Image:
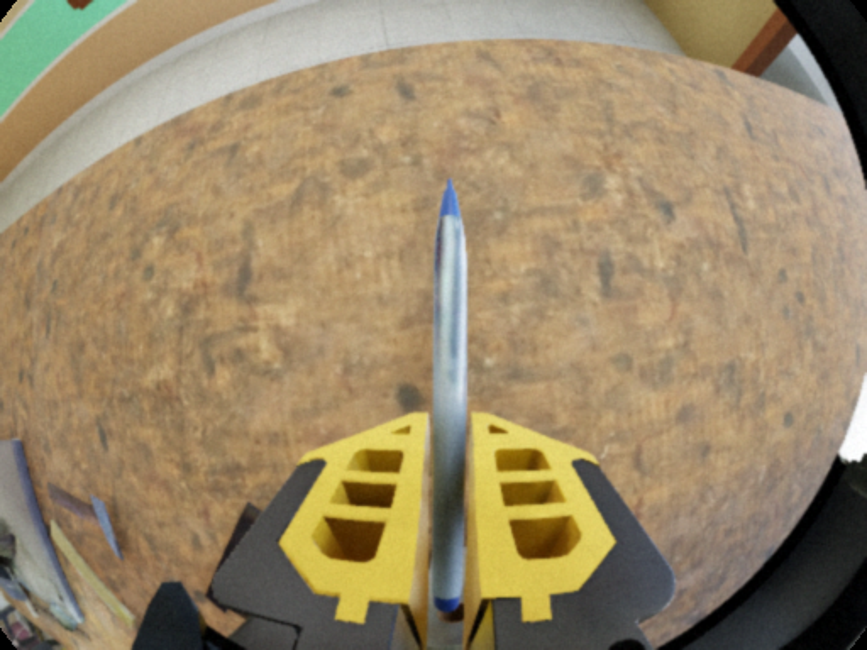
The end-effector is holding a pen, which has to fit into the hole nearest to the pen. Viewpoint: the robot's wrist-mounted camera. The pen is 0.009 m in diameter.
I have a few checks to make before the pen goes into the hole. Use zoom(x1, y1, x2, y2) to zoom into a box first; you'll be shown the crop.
zoom(340, 480, 510, 650)
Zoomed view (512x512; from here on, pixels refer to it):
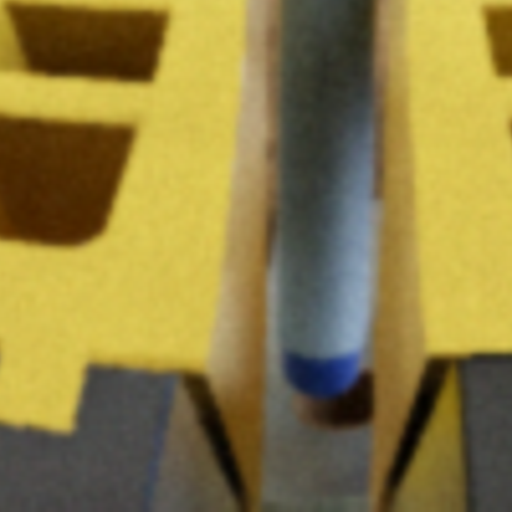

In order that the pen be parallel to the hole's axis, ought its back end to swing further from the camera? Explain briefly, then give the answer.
If it were straight, the pen would be seen about 52° from end-on
It's seen about 50° from end-on
Its back end leans 52 - 50 = 2° nearer to the camera, so its leading end points further from the camera
=> Yes

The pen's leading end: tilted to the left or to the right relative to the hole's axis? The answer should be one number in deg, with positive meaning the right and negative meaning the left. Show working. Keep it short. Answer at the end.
Leading end at x=320, y=381
30 mm back along its center line: x=325, y=153
If it were straight, that would be at x=274, y=152
The difference has a component of 49.8 px to the right
At about 10.38 px/mm, that's 49.8 / 10.38 = 4.8 mm
Its back end leans asin(4.8 / 30) = 9° that way, so its leading end points to the left
=> -9

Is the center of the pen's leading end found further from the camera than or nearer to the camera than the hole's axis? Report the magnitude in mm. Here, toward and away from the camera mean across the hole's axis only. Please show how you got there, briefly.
Leading end at x=320, y=381, hole at x=347, y=398
Gap along the axis ≈ 2.3 mm
Pushed straight in, it lands at x=323, y=396
Its miss has a component of 6.0 px further from the camera
Scale that way ≈ 5.36 px/mm
Offset = 6.0 / 5.36 = 1.1 mm
=> Further, 1.1 mm

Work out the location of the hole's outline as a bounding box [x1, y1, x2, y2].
[298, 370, 396, 427]

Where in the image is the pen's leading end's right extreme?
x=356, y=379

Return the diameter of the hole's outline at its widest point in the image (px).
100 px

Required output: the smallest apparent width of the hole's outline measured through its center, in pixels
57 px

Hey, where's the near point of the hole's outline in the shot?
x=353, y=426

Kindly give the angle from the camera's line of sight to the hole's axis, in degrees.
51°

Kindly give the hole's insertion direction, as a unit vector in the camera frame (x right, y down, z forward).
[0.16, 0.98, -0.11]

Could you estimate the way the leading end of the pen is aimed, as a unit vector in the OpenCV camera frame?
[0.00, 1.00, -0.07]
